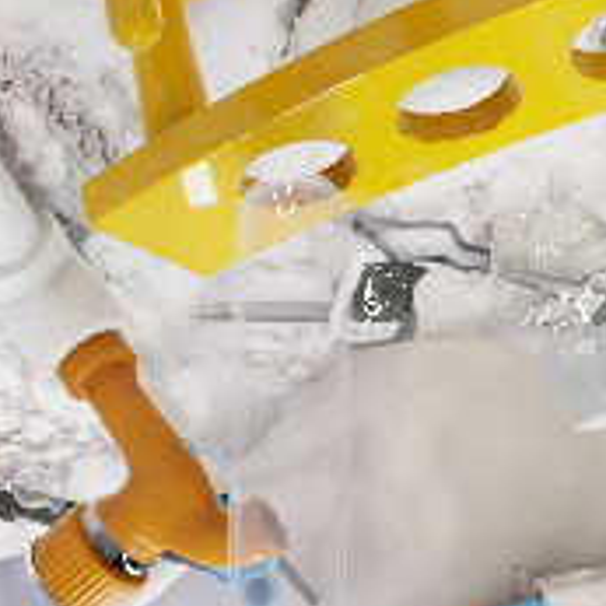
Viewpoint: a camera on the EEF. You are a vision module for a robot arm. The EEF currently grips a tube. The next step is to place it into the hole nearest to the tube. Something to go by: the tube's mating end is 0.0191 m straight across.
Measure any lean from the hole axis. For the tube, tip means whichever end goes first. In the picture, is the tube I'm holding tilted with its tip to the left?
No

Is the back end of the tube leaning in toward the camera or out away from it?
away

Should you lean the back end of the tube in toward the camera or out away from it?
toward

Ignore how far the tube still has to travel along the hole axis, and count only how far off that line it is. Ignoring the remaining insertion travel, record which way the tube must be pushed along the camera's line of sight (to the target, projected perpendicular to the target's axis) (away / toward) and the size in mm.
Away, 9 mm

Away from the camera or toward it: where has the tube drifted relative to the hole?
Toward it
